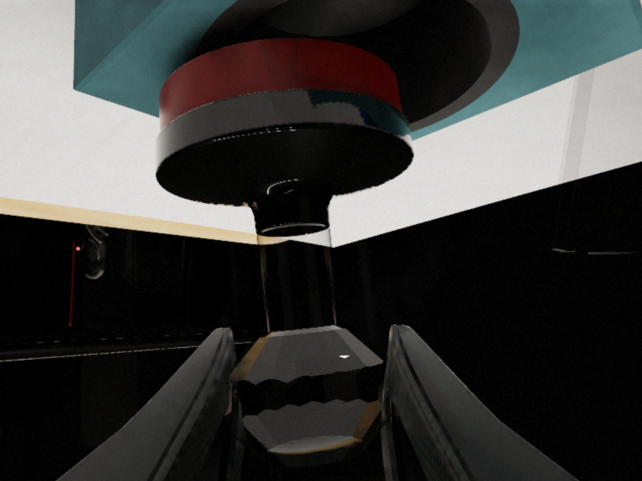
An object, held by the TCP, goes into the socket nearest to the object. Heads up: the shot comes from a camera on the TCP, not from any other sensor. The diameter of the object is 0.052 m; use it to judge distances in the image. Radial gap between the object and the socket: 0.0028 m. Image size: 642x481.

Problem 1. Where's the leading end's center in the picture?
(280, 104)
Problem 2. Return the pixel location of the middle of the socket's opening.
(353, 80)
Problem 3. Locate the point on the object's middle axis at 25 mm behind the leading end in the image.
(292, 218)
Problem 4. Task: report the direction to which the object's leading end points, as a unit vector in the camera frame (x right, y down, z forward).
[-0.11, -0.98, 0.15]
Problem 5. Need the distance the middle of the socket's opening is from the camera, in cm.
11.1 cm
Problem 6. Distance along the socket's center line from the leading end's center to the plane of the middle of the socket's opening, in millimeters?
4.7 mm
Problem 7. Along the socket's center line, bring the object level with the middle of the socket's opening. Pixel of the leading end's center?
(279, 84)
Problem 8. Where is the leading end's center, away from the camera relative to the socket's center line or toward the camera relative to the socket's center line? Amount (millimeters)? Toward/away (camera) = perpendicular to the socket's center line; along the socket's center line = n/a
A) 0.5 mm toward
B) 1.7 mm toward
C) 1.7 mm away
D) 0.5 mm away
B
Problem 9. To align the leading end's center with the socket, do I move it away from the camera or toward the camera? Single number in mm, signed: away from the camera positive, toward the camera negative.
1.7
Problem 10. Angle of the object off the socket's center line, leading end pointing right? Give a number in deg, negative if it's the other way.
0
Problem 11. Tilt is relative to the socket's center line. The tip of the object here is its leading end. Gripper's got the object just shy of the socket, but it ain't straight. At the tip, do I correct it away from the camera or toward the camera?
Away
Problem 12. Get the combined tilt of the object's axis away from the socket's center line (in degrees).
4
